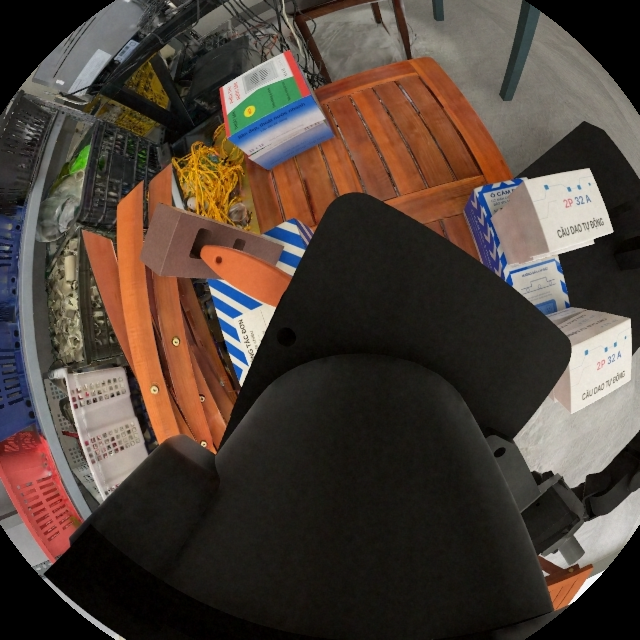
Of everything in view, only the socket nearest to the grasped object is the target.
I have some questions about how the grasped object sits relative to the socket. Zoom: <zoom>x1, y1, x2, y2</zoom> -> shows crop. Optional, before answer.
<zoom>160, 210, 290, 340</zoom>
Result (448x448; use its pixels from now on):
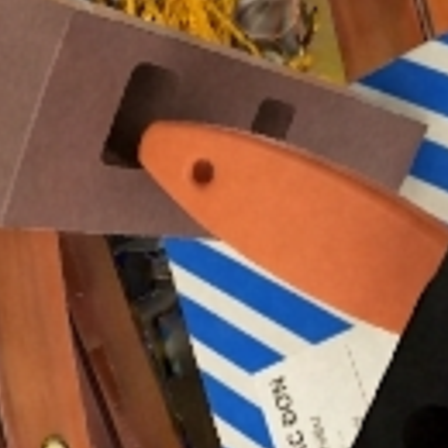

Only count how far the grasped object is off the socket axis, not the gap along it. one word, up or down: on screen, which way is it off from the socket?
down

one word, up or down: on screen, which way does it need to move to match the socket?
up

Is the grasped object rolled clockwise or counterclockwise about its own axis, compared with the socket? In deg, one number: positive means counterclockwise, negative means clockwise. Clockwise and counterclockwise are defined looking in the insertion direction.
4

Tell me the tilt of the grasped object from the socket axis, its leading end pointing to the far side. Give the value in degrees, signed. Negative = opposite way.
-15

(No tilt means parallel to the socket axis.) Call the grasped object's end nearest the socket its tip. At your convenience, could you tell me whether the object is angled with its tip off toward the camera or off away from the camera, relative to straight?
Toward

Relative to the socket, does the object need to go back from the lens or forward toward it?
Forward toward the lens, 2.2 mm.
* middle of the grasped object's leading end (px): [149, 137]
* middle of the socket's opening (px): [140, 117]
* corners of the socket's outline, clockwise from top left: [136, 59], [183, 72], [145, 170], [97, 164]
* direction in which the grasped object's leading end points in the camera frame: [-0.88, -0.47, 0.02]
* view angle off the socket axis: 43°
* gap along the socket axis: 2.7 mm
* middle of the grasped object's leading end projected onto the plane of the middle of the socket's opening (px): [140, 133]
